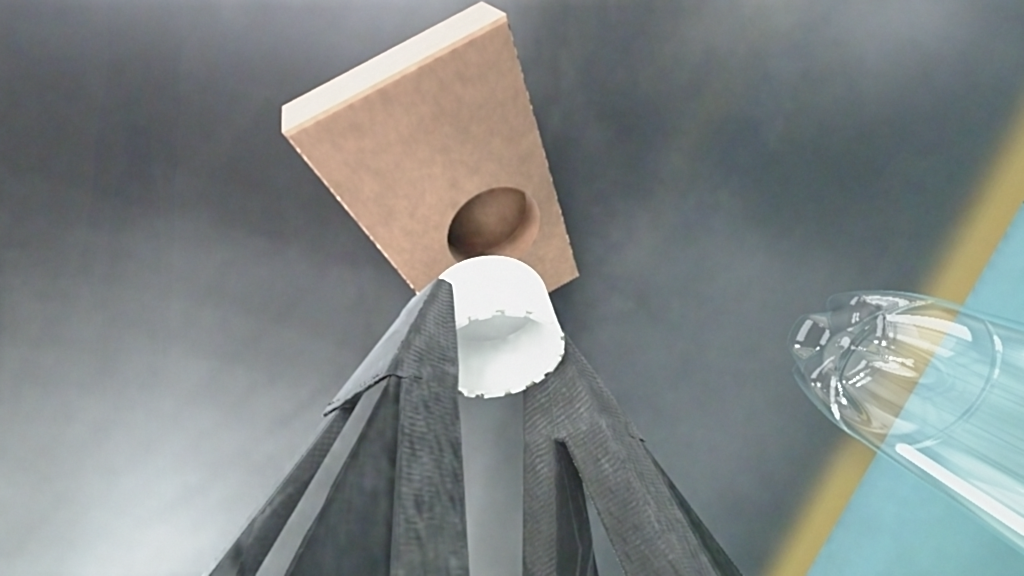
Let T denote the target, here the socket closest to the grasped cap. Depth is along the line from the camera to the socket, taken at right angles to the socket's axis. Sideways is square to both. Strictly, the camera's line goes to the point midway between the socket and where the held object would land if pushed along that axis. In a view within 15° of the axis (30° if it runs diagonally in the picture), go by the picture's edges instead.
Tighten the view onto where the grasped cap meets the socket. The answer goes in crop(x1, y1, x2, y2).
crop(250, 70, 610, 430)
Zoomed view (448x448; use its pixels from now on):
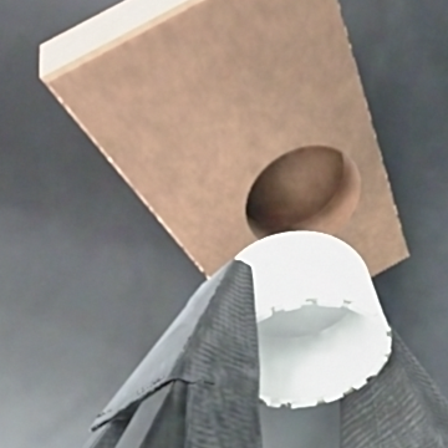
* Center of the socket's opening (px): (305, 201)
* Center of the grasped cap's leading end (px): (294, 286)
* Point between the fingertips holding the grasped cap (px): (308, 298)
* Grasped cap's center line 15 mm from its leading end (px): (304, 345)
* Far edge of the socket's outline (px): (325, 240)
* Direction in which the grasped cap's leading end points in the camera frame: [-0.17, -0.68, 0.71]
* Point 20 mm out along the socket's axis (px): (336, 250)
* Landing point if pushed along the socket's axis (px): (253, 206)
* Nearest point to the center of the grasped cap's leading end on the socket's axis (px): (353, 277)

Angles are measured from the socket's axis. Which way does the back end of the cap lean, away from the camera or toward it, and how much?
Toward the camera, 5 degrees.

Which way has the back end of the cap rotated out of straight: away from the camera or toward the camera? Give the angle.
Toward the camera, 5°

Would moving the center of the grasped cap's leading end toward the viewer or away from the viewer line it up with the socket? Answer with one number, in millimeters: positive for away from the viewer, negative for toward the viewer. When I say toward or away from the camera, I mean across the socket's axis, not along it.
7

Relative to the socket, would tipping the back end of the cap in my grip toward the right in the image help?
Yes

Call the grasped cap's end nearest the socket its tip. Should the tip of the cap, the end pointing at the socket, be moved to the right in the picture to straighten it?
No
